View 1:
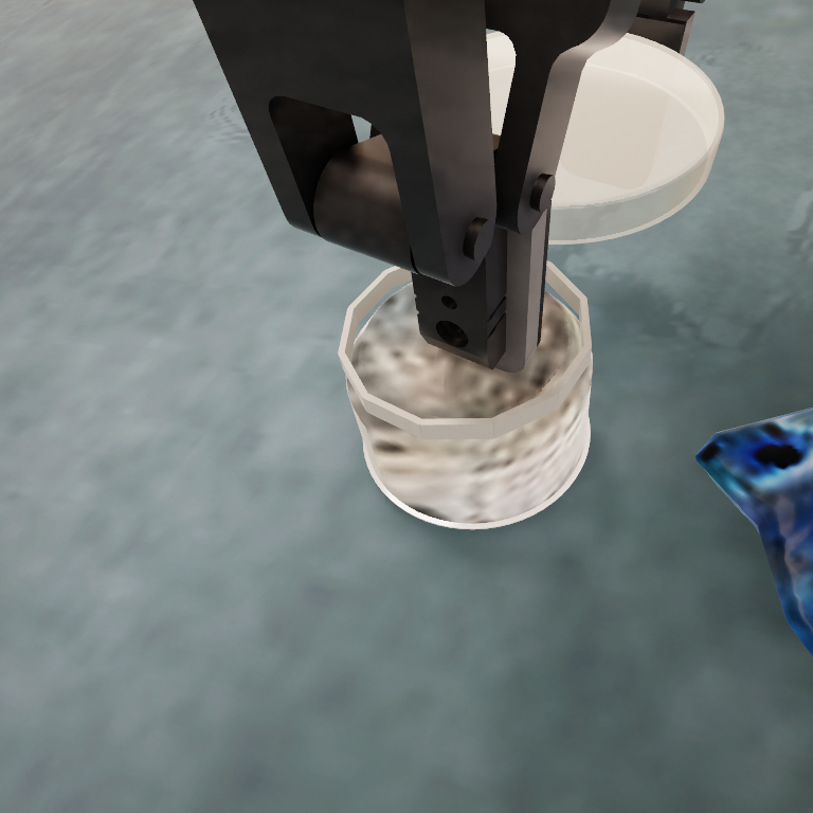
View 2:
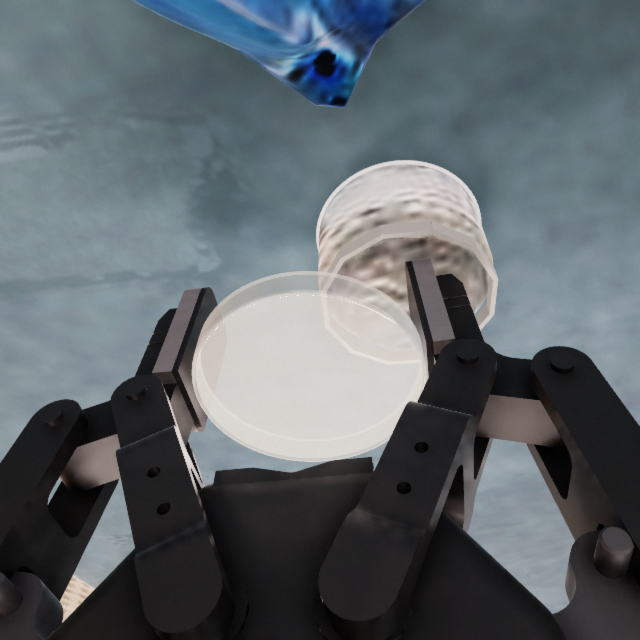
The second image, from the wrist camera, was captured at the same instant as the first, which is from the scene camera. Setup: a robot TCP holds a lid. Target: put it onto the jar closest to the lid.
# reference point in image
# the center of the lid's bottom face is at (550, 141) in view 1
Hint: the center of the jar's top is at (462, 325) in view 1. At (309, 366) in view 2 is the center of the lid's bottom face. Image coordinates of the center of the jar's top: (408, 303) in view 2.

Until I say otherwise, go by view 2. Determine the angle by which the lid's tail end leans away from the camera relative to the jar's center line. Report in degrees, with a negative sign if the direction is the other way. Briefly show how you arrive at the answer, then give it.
Leading end at (309, 366)
10 mm back along its center line: (308, 393)
If it were straight, that would be at (309, 395)
The difference has a component of 2.3 px nearer to the camera
At about 2.67 px/mm, that's 2.3 / 2.67 = 0.9 mm
Its tail end leans asin(0.9 / 10) = 5° that way, so its leading end points further from the camera
Answer: -5

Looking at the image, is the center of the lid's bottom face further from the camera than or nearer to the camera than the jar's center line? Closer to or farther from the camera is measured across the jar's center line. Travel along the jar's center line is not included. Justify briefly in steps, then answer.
View 2: leading end at (309, 366), jar at (408, 303)
View 1: leading end at (550, 141), jar at (462, 325)
Let g be the gap along the axis, d the offset away from view 2's camera, and s the offset to the right in view 2
s ≈ -28.2 mm
In view 2 it looks 12.0 mm out along the axis: 0.66 g + 0.74 d + 0.09 s = 12.0
In view 1 it looks 20.6 mm across the axis (right is positive): -0.79 d - 0.62 s = 20.6
Solving: g = 26.4 mm, d = -3.9 mm
Answer: Nearer

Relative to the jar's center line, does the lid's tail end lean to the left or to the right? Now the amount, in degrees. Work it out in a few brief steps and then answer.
Leading end at (309, 366)
10 mm back along its center line: (308, 393)
If it were straight, that would be at (309, 395)
The difference has a component of 0.0 px to the left
At about 4.03 px/mm, that's 0.0 / 4.03 = 0.0 mm
Its tail end leans asin(0.0 / 10) = 0° that way
Answer: 0°
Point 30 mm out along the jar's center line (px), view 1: (448, 201)
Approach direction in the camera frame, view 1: [0.14, 0.62, 0.77]
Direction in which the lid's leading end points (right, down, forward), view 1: [0.07, 0.58, 0.81]
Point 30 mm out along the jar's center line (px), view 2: (420, 380)
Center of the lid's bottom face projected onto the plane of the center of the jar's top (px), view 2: (311, 299)
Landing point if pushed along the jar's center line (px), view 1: (548, 251)

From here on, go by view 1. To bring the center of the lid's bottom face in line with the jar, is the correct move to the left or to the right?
Left

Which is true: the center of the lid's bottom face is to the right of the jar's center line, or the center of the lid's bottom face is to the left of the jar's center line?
Right

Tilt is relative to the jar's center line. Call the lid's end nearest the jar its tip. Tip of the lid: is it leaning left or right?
Left.
